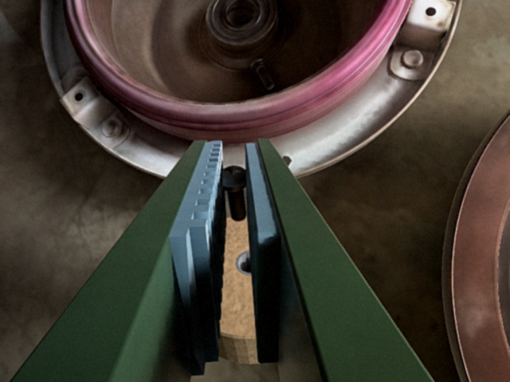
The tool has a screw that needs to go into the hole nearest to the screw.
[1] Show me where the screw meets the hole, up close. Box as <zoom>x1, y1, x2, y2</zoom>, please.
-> <zoom>140, 110, 330, 300</zoom>
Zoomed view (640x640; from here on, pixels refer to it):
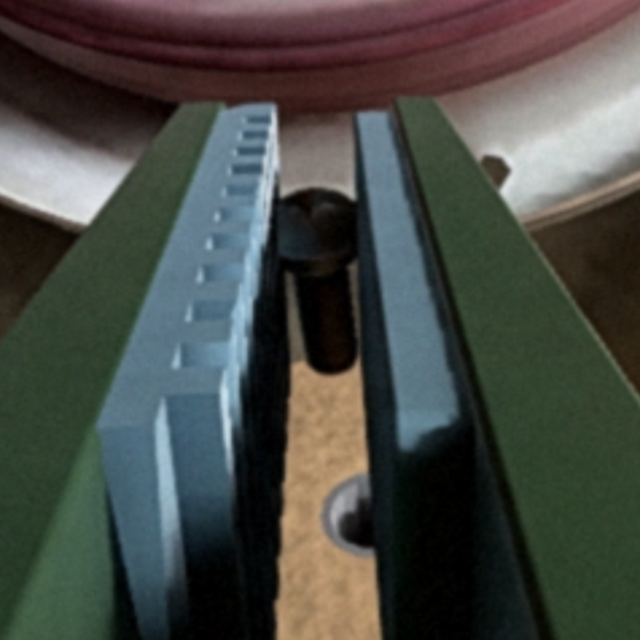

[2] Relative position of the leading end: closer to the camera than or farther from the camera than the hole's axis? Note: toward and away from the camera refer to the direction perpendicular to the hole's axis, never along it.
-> farther

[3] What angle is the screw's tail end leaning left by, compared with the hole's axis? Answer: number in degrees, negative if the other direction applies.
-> +1

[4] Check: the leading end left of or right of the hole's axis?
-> left

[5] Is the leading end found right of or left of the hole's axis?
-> left

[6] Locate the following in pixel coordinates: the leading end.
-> [333, 359]

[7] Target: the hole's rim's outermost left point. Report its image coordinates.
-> [330, 518]

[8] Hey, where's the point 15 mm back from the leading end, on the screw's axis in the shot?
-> [311, 215]

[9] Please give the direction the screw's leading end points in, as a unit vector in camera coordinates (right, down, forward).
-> [0.08, 0.80, 0.60]

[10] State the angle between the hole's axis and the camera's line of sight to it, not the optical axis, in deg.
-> 40°

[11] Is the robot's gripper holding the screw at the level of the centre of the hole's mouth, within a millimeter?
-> no

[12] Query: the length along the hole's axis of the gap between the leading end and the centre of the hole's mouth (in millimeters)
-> 11.0 mm

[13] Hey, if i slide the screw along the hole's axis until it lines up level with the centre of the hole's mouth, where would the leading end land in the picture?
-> [344, 447]

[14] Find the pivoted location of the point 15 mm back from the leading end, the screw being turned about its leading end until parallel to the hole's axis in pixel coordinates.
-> [314, 214]
